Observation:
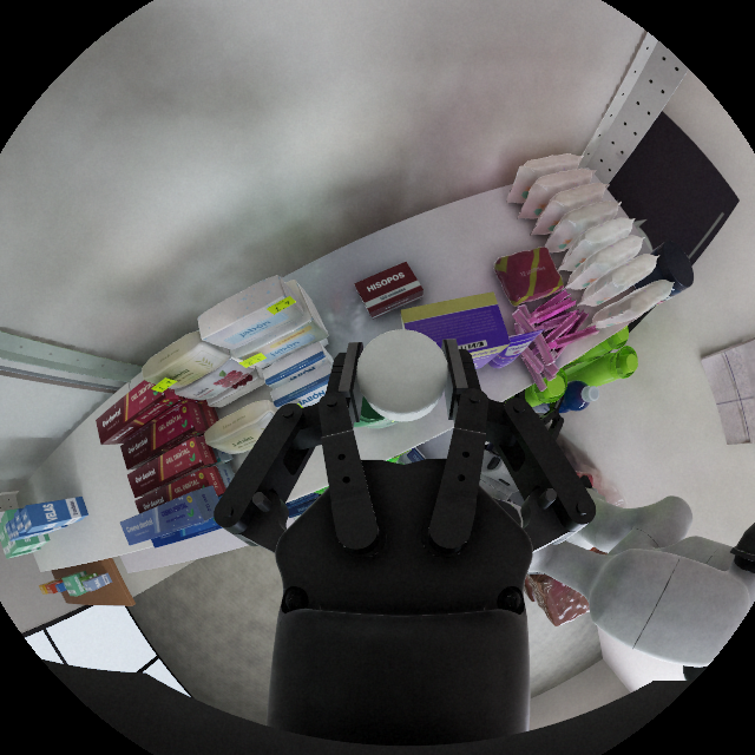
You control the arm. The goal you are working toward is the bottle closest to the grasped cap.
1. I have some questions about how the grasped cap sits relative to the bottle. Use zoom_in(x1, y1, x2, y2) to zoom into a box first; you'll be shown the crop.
zoom_in(310, 310, 500, 500)
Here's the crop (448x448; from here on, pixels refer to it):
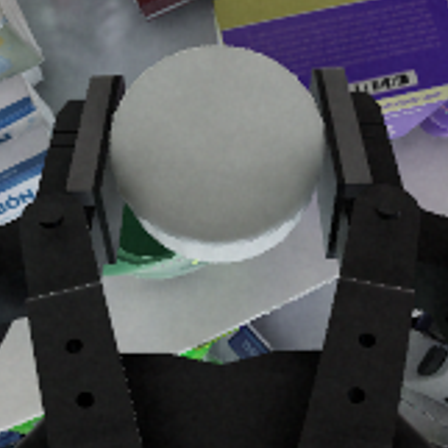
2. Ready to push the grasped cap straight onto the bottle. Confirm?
No. Tilt the grasped cap's back end 5 degrees down in the image, pivoting on its leading end. Move the grasped cap 22 mm left and 3 mm down in the image. Then guide it straight on.
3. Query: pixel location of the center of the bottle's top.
(140, 198)
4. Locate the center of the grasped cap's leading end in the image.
(219, 175)
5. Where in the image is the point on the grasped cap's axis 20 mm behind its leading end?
(219, 157)
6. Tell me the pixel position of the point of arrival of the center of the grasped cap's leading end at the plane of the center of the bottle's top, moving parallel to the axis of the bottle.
(220, 186)
